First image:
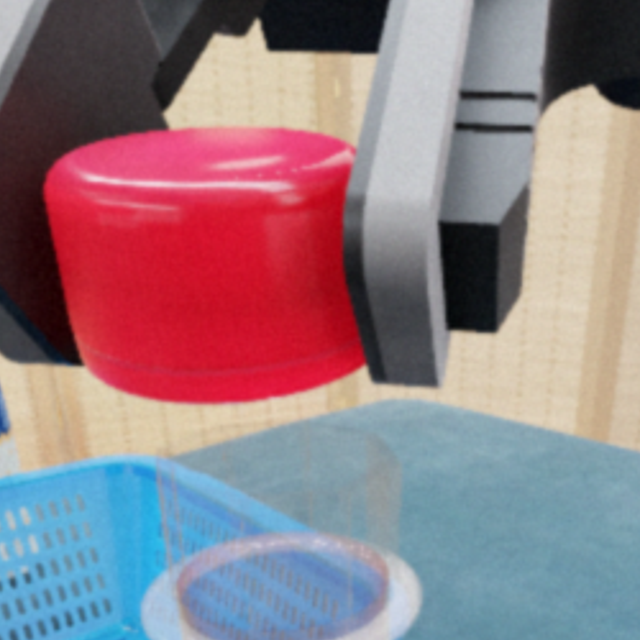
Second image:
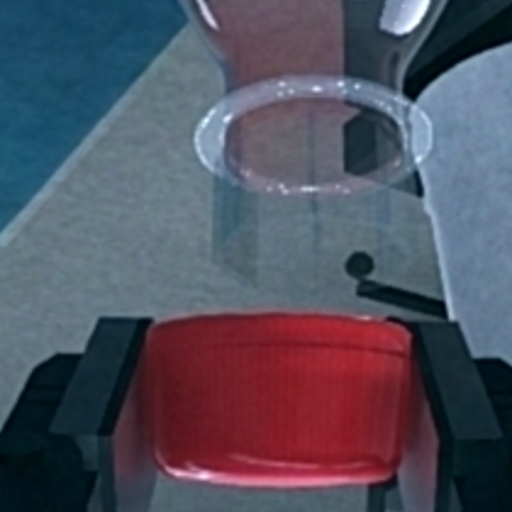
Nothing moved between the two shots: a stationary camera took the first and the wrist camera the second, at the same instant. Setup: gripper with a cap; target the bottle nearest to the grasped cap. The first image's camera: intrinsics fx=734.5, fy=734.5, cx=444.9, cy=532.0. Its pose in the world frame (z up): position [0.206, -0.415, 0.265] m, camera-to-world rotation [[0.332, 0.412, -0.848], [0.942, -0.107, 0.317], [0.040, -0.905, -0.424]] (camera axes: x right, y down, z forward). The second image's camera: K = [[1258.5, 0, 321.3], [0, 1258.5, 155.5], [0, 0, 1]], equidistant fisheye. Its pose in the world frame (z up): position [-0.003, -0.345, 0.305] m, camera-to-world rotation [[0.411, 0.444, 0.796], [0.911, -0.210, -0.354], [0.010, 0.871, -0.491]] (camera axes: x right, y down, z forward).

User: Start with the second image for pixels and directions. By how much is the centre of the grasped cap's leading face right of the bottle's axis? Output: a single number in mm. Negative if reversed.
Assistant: -4.6

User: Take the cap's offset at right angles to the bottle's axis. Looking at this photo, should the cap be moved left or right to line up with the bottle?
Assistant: It should be moved right.

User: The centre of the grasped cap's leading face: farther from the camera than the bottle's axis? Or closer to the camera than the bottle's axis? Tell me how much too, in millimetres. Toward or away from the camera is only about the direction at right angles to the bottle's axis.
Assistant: closer, 4.2 mm

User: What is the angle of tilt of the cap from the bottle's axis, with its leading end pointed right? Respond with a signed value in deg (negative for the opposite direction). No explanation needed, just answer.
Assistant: 1

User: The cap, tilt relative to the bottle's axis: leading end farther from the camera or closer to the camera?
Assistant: closer

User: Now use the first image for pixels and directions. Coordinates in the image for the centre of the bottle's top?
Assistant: (278, 454)

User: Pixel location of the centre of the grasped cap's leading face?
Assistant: (242, 335)

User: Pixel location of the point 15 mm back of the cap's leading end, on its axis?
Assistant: (216, 183)

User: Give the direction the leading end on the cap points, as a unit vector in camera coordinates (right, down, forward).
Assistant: [-0.01, 0.79, 0.62]

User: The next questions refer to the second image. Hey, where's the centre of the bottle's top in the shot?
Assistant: (315, 259)

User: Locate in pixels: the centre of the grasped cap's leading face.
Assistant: (278, 332)

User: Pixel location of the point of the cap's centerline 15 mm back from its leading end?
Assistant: (277, 456)

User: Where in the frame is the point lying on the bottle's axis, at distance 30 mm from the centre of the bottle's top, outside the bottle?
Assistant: (317, 489)

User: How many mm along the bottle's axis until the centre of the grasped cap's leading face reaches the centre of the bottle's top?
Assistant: 11.6 mm

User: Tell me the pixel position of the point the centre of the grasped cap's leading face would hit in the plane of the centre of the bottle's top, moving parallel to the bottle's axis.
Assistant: (279, 245)

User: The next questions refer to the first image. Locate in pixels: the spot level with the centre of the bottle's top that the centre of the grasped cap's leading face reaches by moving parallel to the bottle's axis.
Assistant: (250, 440)

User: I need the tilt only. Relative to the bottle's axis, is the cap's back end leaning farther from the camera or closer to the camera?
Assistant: closer

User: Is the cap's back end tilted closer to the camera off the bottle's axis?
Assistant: yes

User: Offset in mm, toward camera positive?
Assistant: -5.5 mm

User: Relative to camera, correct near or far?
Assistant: Near

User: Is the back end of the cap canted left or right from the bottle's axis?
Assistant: left
